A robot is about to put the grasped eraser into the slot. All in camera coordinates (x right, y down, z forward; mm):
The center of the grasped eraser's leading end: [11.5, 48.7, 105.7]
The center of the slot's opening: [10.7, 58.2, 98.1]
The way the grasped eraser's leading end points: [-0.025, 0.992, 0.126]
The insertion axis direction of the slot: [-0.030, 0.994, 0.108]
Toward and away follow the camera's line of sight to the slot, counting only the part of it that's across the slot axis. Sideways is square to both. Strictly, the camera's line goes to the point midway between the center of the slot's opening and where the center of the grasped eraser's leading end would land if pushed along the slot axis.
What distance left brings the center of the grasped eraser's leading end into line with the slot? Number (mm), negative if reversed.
-0.7
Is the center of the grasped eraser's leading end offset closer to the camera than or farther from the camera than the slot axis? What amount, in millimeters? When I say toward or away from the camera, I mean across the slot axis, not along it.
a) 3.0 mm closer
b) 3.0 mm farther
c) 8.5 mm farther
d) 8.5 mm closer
c
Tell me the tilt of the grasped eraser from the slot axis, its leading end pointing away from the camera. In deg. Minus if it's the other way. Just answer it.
1.1
